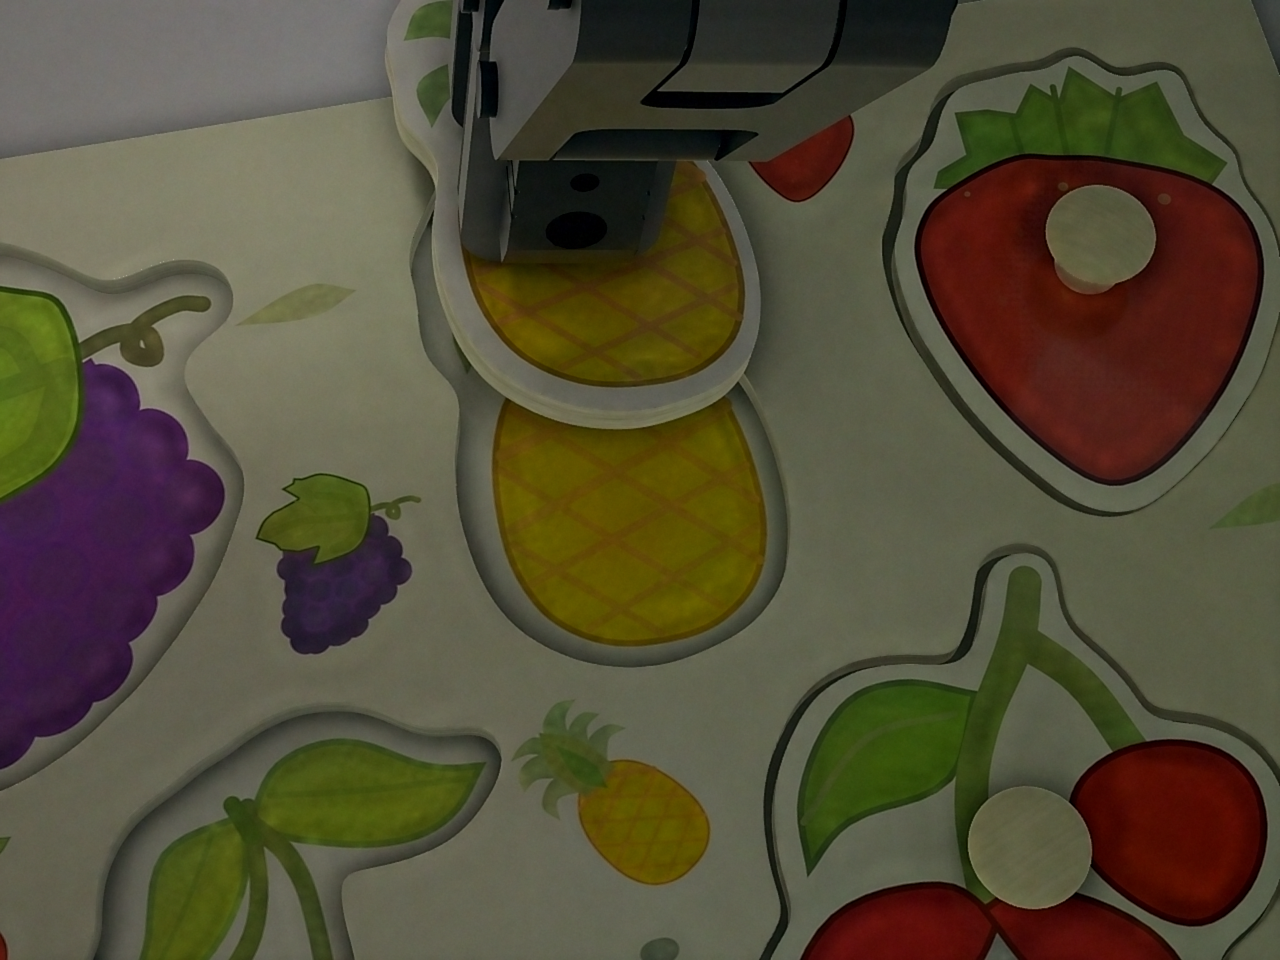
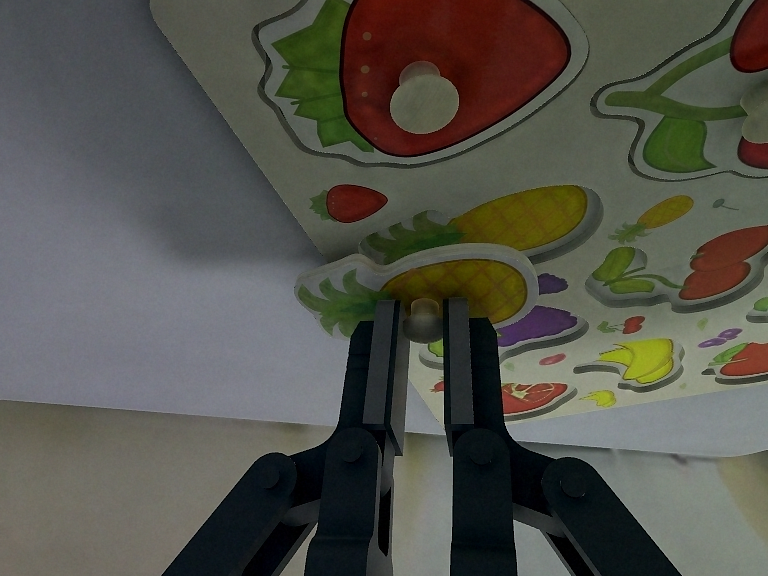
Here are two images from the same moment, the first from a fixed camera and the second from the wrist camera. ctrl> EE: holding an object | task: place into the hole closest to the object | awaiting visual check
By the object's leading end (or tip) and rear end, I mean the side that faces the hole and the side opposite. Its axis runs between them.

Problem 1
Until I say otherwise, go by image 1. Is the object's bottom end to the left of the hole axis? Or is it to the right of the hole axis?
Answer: Left
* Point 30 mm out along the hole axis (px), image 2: [499, 333]
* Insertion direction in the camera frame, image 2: [-0.07, -0.85, 0.52]
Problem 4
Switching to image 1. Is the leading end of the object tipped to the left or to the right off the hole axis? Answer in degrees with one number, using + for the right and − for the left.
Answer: -7
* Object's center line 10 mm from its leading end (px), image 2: [414, 319]
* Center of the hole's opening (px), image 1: [598, 391]
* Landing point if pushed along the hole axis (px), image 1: [576, 241]
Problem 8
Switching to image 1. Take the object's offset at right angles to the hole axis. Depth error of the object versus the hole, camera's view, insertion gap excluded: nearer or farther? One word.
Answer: farther
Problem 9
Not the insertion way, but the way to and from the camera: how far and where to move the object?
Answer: 20.4 mm closer to the camera
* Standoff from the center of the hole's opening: 12.7 mm
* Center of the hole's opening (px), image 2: [480, 242]
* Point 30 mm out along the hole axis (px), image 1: [602, 268]
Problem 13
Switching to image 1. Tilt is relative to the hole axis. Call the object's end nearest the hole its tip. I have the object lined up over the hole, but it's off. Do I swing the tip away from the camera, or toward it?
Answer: Away from the camera.
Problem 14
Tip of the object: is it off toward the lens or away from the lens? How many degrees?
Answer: Toward the lens, 8°
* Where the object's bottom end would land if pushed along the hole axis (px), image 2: [411, 254]
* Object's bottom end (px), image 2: [416, 291]
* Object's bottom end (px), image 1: [577, 187]
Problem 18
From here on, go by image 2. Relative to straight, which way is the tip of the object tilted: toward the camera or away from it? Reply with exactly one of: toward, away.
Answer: away
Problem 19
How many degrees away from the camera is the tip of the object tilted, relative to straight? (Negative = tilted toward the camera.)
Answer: 8°
